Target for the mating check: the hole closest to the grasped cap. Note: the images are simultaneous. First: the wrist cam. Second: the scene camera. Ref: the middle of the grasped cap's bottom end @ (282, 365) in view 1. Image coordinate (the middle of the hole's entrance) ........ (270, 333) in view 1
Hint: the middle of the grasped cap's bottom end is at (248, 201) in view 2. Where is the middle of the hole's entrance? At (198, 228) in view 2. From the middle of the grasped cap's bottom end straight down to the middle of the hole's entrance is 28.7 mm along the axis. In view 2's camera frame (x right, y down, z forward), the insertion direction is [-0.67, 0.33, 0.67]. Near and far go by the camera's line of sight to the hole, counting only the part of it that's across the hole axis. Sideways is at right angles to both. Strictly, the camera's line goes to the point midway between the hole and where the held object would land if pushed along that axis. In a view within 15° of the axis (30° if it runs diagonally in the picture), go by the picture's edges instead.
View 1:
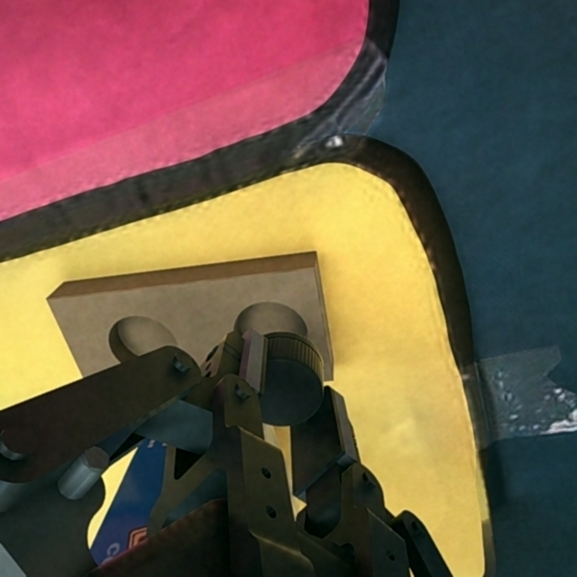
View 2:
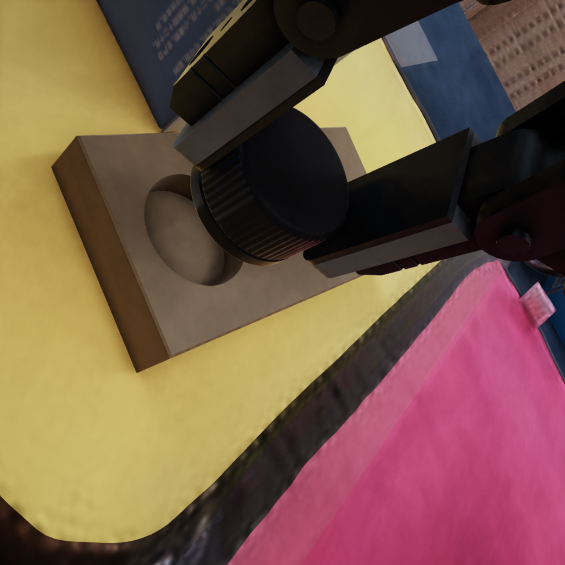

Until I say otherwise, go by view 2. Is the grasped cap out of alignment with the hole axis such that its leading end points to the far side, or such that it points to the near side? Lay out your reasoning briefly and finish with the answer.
Leading end at (248, 201)
10 mm back along its center line: (277, 183)
If it were straight, that would be at (278, 181)
The difference has a component of 1.6 px to the near side
At about 2.91 px/mm, that's 1.6 / 2.91 = 0.5 mm
Its tail end leans asin(0.5 / 10) = 3° that way, so its leading end points to the far side
=> Far side

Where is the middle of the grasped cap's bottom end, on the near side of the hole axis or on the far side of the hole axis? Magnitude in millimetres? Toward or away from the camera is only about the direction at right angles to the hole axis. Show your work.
View 2: leading end at (248, 201), hole at (198, 228)
View 1: leading end at (282, 365), hole at (270, 333)
Let g be the gap along the axis, d the offset away from view 2's camera, and s the offset downward in view 2
s ≈ 1.4 mm
In view 2 it looks 12.5 mm out along the axis: 0.69 g + 0.73 d = 12.5
In view 1 it looks 7.0 mm across the axis (right is positive): -0.79 d - 0.61 s = 7.0
Solving: g = 28.6 mm, d = -9.9 mm
=> Near side, 9.9 mm

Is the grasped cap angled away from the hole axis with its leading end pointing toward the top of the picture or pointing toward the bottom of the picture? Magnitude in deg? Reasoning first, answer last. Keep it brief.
Leading end at (248, 201)
10 mm back along its center line: (277, 183)
If it were straight, that would be at (278, 181)
The difference has a component of 1.2 px toward the bottom of the picture
At about 4.87 px/mm, that's 1.2 / 4.87 = 0.2 mm
Its tail end leans asin(0.2 / 10) = 1° that way, so its leading end points toward the top of the picture
=> Up, 1°

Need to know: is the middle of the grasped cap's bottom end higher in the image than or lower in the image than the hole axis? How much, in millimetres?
Lower, 1.4 mm

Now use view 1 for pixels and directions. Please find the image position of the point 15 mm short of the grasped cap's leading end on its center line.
(280, 390)

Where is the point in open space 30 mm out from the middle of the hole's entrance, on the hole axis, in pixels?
(260, 378)

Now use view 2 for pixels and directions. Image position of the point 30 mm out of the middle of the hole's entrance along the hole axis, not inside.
(271, 178)

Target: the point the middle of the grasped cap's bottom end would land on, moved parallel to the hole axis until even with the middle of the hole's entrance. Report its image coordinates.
(178, 249)

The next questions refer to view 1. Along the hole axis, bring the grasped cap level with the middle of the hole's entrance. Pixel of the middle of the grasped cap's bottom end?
(289, 323)

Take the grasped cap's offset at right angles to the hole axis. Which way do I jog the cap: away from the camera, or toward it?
away

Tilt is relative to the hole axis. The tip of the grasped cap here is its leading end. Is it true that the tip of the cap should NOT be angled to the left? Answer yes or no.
yes

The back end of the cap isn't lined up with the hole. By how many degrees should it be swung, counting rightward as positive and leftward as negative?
-2°

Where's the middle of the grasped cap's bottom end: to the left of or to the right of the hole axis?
Right

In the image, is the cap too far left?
No
